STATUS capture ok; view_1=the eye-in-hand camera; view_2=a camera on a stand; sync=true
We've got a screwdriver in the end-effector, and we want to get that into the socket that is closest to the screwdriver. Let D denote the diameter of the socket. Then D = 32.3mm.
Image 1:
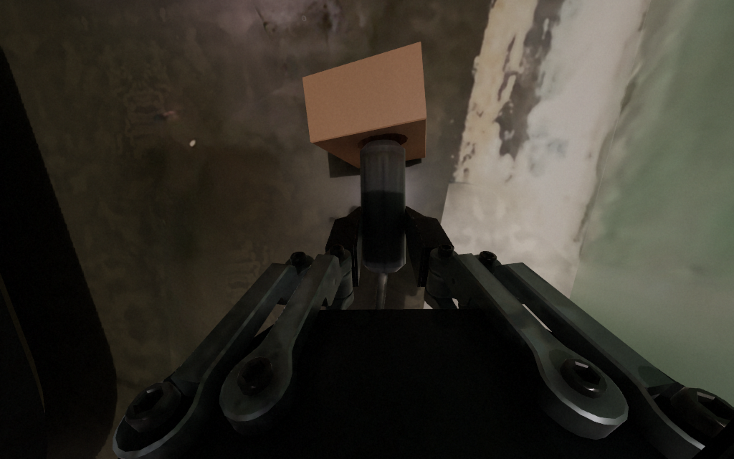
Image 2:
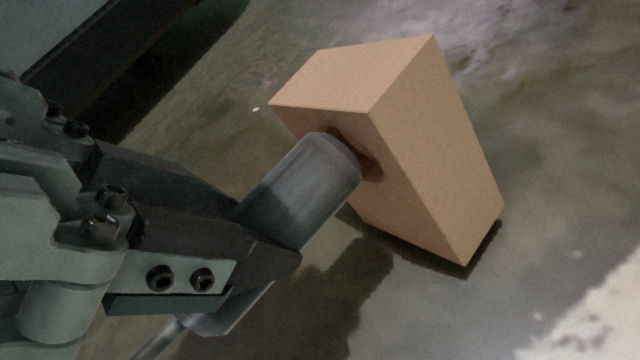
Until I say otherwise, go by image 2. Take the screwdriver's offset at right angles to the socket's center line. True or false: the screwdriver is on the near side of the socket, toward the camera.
True

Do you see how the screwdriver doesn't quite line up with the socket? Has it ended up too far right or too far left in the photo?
It's ended up too far left.

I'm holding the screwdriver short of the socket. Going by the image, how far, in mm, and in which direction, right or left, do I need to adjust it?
3 mm, right

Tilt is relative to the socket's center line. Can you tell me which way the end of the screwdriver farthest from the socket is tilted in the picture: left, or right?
Left

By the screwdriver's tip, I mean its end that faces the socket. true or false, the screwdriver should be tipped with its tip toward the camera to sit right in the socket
false

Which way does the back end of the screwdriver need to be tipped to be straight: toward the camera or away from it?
The back end needs to be tipped toward the camera.

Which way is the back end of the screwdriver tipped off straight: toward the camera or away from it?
The back end is tipped away from the camera.
